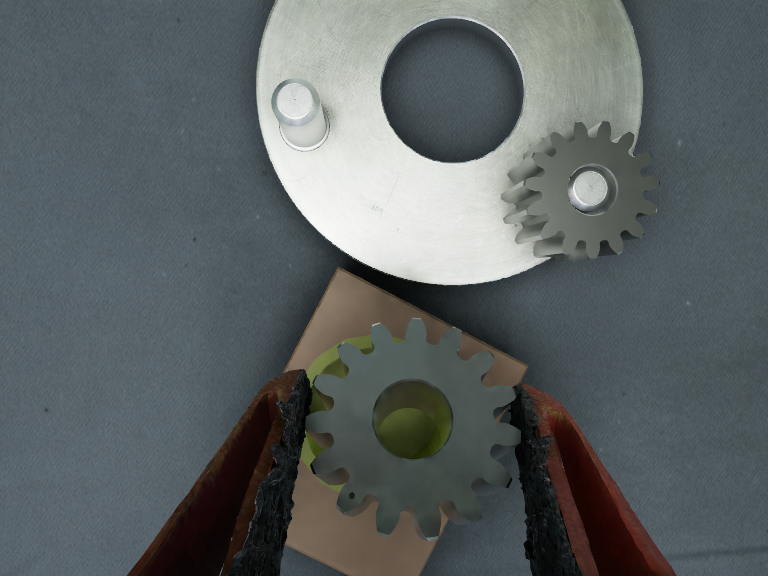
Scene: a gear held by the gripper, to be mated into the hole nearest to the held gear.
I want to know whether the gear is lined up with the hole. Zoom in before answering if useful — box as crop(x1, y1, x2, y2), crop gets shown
crop(230, 146, 660, 576)
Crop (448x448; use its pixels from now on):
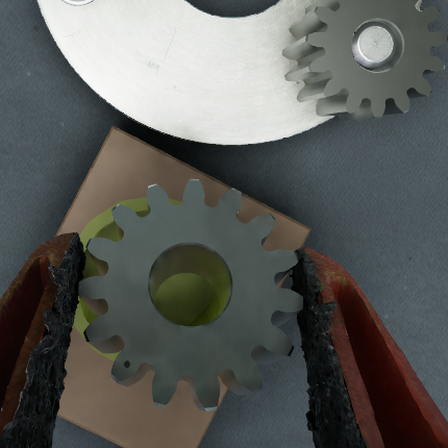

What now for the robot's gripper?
Tilt the gear's tail end 28 deg away from the camera, pivoting on its leading end. Move the gear 7.8 mm left and 4.9 mm away from the camera. Then slide it straight in.

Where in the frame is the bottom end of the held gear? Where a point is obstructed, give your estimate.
(186, 306)

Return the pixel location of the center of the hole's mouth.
(151, 283)

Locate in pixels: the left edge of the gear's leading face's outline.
(94, 324)

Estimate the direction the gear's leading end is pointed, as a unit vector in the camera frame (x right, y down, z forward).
[0.02, 0.44, 0.90]

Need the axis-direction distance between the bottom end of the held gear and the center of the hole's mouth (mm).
40.9 mm

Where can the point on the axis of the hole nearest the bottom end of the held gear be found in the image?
(157, 334)

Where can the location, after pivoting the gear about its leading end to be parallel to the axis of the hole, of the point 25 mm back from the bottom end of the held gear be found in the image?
(199, 351)

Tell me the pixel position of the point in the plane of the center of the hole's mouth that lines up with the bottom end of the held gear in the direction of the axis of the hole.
(173, 262)
